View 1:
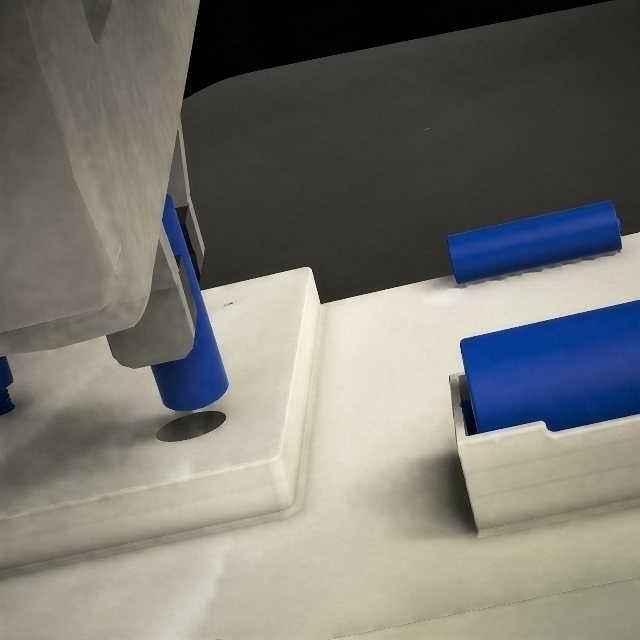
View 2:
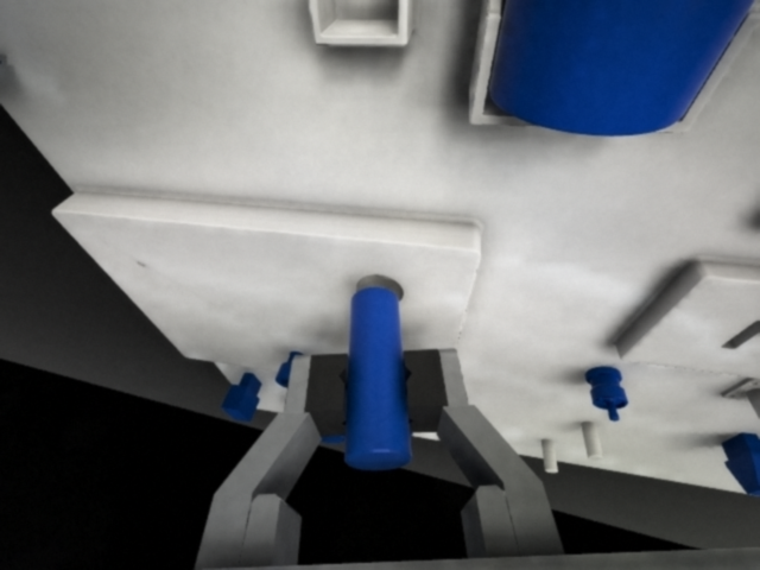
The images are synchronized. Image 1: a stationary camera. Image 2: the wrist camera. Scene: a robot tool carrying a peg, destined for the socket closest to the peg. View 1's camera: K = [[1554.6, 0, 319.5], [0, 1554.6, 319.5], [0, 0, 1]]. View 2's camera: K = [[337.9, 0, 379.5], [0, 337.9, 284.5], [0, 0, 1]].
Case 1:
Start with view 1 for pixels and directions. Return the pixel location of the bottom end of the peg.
(196, 392)
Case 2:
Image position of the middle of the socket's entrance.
(190, 425)
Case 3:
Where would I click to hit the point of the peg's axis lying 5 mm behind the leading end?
(190, 374)
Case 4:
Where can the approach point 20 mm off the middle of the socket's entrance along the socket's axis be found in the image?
(167, 346)
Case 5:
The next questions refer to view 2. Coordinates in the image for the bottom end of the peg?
(374, 302)
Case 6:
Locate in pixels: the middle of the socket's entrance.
(379, 291)
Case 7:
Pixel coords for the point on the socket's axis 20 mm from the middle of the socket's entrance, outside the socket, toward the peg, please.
(368, 338)
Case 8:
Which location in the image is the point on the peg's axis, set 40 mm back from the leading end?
(377, 423)
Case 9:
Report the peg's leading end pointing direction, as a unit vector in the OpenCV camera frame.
[-0.03, -0.74, 0.67]
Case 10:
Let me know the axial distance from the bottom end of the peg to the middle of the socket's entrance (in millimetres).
7.6 mm
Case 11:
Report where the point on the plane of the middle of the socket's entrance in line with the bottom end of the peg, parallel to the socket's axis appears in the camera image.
(378, 285)
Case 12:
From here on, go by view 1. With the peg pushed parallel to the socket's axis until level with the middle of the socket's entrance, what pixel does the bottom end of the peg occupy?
(204, 422)
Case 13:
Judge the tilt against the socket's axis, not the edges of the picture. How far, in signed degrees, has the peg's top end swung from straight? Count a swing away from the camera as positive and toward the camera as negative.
-12°
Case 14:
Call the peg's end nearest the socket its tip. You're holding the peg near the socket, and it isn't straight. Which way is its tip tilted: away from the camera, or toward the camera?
away
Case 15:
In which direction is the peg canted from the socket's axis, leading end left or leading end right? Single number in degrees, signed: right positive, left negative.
2
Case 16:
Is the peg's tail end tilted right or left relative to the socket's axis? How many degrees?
left, 2°
